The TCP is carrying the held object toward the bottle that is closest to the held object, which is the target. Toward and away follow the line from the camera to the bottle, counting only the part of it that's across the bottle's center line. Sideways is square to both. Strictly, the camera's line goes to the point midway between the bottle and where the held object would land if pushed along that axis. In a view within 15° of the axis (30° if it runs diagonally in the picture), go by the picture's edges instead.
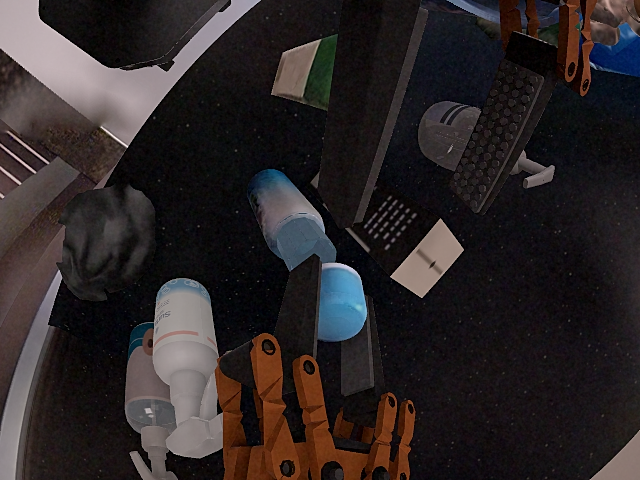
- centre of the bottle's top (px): (313, 260)
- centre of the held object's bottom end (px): (330, 287)
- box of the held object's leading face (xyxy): [299, 262, 361, 308]
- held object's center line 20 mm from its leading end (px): (332, 310)
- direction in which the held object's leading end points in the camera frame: [-0.02, -0.55, 0.83]
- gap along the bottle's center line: 15.3 mm
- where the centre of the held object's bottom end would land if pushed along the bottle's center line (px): (321, 272)
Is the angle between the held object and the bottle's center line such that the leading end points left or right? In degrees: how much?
19° right
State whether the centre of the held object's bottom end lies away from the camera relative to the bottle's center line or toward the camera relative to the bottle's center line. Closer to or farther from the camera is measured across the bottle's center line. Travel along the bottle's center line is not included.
away
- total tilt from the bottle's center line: 20°
